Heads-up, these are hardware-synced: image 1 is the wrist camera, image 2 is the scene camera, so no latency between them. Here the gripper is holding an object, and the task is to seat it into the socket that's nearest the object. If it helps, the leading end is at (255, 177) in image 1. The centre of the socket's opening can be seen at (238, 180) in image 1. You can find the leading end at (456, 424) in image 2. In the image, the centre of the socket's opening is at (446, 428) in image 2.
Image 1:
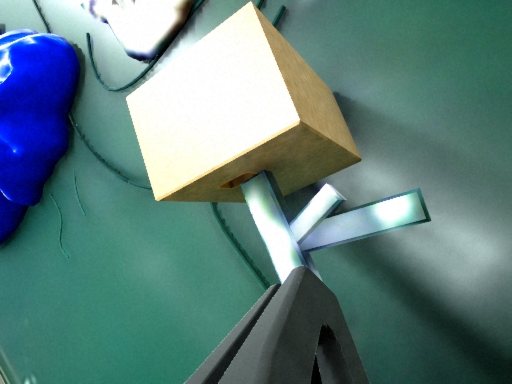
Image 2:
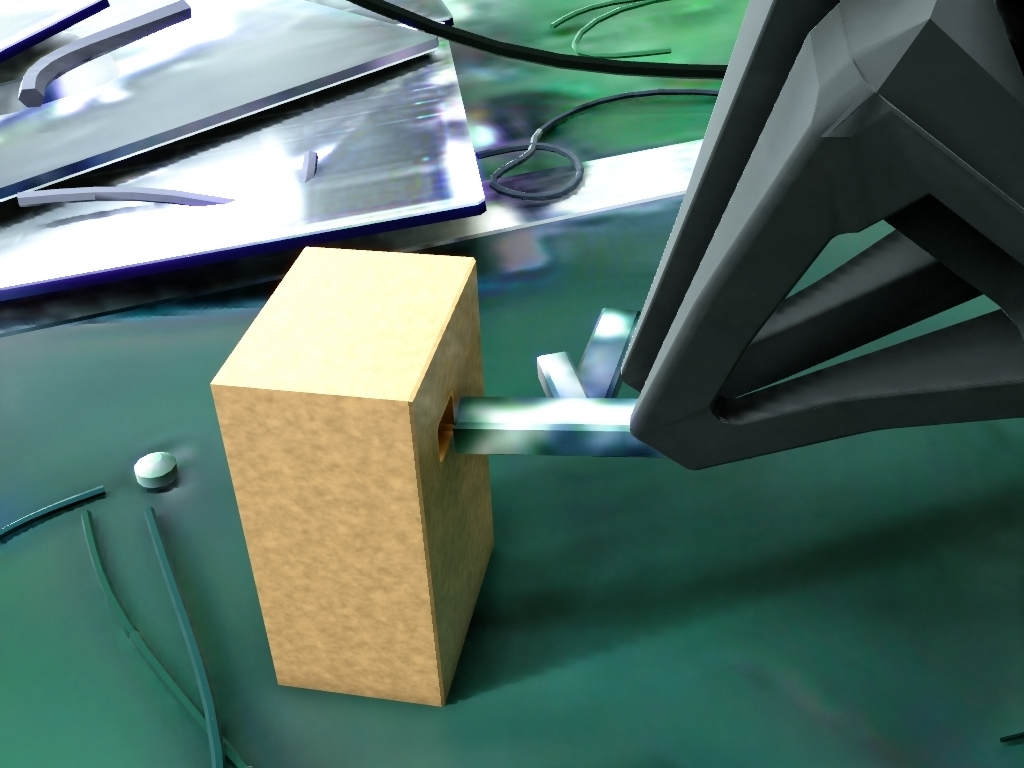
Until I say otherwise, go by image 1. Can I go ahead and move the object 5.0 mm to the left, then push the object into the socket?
No. Swing the object's rear end 2° further from the camera, pivoting on its leading end. Then make that move, and guide it straight in.

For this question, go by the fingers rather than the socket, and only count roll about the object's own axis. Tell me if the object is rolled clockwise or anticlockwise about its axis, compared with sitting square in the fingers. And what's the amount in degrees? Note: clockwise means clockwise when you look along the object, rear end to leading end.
clockwise, 6°
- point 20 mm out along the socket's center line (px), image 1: (261, 245)
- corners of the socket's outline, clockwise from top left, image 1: (217, 187), (246, 172), (258, 174), (231, 188)
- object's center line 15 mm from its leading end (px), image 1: (273, 224)
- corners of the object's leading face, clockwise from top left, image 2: (460, 393), (463, 424), (453, 456), (449, 424)
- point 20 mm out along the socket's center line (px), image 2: (561, 439)
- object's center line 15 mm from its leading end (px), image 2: (541, 429)
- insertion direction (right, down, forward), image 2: [-0.98, -0.08, 0.18]
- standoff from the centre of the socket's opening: 0.7 mm
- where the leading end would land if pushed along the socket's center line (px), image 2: (453, 424)
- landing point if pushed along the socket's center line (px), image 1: (254, 175)
